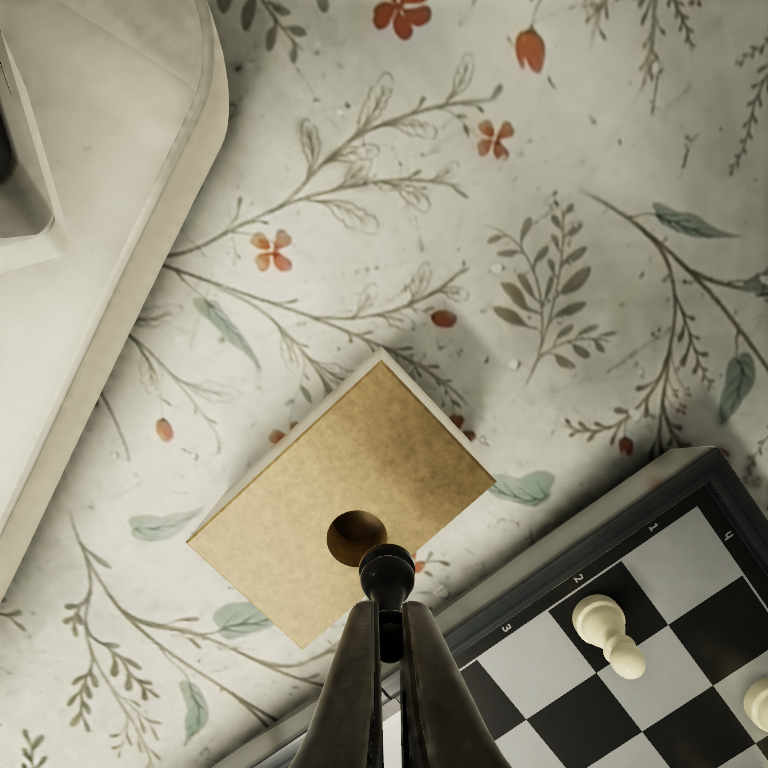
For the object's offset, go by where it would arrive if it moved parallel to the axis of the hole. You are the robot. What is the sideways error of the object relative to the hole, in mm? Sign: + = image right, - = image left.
+7 mm
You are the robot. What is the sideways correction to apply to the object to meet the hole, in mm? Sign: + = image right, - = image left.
-7 mm
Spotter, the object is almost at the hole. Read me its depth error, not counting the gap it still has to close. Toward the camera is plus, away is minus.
+5 mm
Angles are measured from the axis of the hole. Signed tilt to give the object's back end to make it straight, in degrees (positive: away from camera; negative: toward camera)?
-10°
